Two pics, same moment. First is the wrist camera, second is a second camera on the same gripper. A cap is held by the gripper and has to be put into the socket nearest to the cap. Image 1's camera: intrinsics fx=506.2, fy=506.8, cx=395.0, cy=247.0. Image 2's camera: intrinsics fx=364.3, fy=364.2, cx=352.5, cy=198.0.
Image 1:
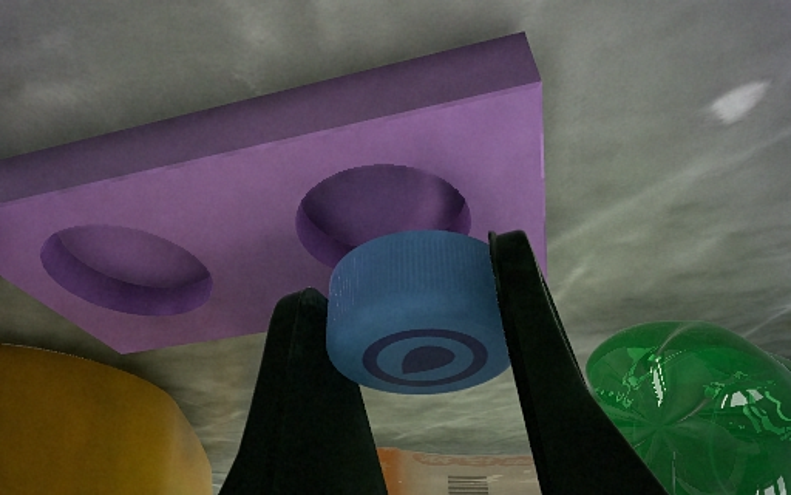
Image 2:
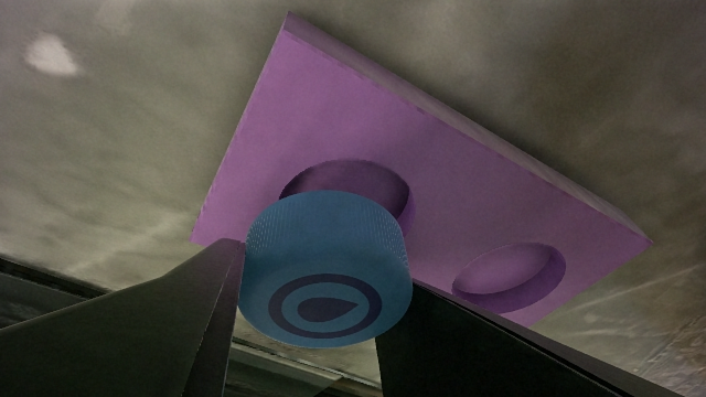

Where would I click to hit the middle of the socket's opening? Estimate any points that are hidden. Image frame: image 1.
(383, 229)
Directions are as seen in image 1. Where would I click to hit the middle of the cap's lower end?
(421, 289)
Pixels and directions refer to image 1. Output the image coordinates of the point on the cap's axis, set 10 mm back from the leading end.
(423, 338)
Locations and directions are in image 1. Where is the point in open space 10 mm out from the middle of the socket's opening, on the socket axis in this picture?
(384, 270)
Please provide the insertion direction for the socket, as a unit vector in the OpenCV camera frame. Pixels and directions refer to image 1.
[-0.02, -0.79, 0.61]
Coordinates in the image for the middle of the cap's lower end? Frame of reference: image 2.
(325, 250)
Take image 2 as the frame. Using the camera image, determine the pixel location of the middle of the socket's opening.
(346, 217)
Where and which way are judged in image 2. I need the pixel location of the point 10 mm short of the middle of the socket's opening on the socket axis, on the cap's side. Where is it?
(348, 246)
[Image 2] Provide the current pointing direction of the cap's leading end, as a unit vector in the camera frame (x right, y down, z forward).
[-0.06, -0.64, 0.76]
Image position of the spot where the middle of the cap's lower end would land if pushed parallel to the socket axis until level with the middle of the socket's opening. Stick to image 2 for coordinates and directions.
(325, 205)
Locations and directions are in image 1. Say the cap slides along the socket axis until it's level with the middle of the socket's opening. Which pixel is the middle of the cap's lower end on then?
(416, 226)
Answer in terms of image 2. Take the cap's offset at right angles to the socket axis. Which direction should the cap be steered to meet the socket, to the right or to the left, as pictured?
It should be steered to the right.
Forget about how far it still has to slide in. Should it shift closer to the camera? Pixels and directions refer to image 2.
No
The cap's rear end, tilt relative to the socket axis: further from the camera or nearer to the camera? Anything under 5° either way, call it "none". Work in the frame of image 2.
none
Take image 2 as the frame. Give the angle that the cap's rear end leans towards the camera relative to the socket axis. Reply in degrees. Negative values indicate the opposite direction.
-1.2
